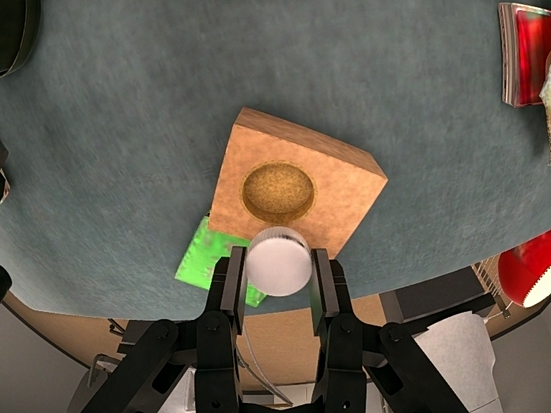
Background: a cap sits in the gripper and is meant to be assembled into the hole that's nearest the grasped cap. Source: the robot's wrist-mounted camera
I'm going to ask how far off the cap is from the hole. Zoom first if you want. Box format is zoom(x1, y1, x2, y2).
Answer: zoom(200, 100, 410, 310)
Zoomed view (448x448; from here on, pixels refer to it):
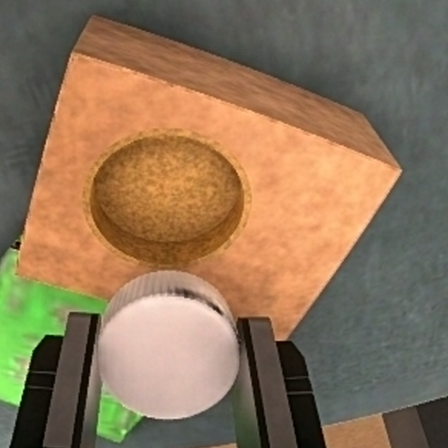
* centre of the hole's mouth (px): (166, 204)
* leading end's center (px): (167, 330)
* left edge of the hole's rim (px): (89, 204)
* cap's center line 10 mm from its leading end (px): (168, 349)
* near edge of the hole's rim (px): (167, 135)
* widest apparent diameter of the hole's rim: 155 px
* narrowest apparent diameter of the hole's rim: 128 px
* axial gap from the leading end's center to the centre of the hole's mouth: 19.2 mm
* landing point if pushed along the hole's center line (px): (168, 277)
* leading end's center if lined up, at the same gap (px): (166, 255)
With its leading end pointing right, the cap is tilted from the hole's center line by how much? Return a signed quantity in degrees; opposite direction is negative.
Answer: -1
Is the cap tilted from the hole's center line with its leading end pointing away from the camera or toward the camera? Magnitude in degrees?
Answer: away, 21°
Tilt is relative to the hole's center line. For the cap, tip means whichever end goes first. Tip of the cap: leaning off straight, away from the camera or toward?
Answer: Away
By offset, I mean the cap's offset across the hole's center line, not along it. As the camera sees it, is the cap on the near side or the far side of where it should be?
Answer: the far side
